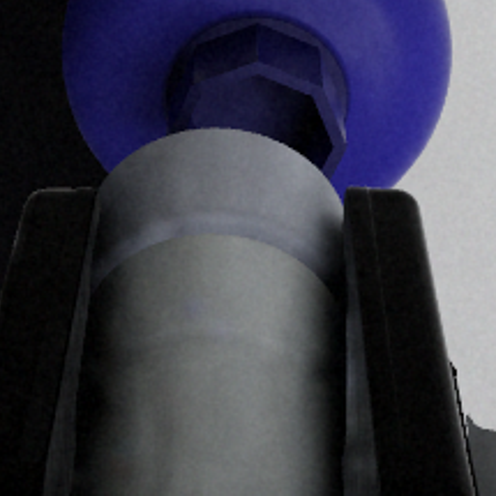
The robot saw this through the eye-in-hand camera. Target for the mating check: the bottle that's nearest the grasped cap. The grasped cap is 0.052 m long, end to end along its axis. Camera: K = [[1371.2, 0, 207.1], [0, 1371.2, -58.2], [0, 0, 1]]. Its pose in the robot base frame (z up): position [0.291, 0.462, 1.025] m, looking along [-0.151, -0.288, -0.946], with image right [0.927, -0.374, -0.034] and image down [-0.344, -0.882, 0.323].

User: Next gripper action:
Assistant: Tilt the grasped cap's back end 5° towards the camera, pivoting on its leading end. Shift the grasped cap 3.7 mm right. Then guide it straight on.
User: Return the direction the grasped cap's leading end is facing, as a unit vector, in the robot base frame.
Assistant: [0.03, 0.08, -1.00]
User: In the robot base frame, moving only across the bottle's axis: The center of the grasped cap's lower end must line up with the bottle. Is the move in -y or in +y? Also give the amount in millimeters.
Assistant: 1.9 mm -y
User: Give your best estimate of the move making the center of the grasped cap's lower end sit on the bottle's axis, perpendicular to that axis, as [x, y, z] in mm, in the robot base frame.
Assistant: [3.2, -1.9, 0.0]
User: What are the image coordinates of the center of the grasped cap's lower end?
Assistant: [217, 237]
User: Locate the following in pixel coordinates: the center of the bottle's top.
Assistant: [255, 143]
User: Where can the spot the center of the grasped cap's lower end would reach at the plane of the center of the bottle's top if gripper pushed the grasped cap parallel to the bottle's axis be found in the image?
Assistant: [222, 138]
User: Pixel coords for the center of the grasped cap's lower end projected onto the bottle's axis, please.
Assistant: [255, 243]
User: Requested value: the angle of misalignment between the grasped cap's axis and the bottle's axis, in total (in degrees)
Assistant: 5
